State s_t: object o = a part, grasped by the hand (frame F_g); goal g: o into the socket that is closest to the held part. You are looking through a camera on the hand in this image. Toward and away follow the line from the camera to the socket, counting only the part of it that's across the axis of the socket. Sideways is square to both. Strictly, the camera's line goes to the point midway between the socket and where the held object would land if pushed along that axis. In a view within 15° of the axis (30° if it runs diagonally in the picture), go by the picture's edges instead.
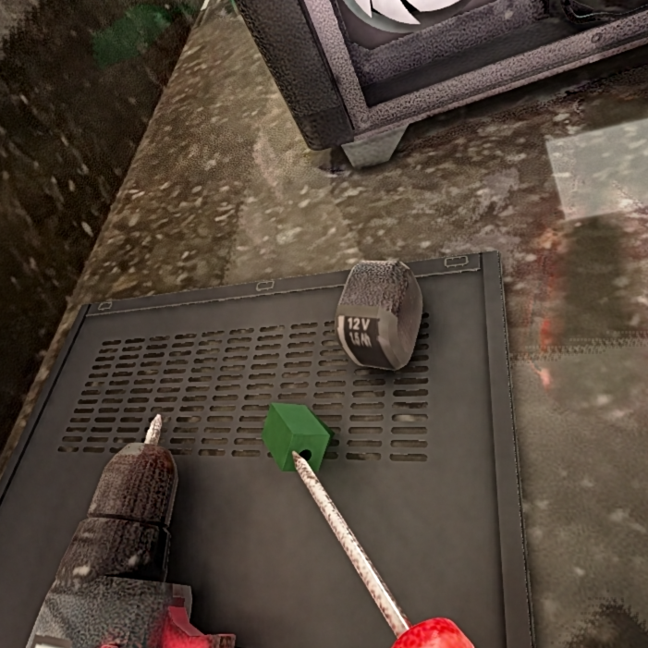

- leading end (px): (293, 452)
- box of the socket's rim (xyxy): [297, 449, 311, 462]
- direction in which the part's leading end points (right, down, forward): [-0.39, -0.27, 0.88]
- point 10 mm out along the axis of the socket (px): (314, 469)
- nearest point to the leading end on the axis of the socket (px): (308, 461)
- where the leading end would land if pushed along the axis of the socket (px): (289, 446)
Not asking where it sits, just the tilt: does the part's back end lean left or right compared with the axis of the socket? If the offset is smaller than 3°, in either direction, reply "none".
none
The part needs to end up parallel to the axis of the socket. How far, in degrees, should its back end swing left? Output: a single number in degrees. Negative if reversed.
-1
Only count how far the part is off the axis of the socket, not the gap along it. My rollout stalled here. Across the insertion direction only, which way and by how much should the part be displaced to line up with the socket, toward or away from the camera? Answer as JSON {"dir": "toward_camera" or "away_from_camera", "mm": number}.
{"dir": "away_from_camera", "mm": 9.3}
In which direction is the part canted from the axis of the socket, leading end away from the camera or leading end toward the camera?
away
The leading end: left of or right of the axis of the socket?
left
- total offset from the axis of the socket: 9.8 mm
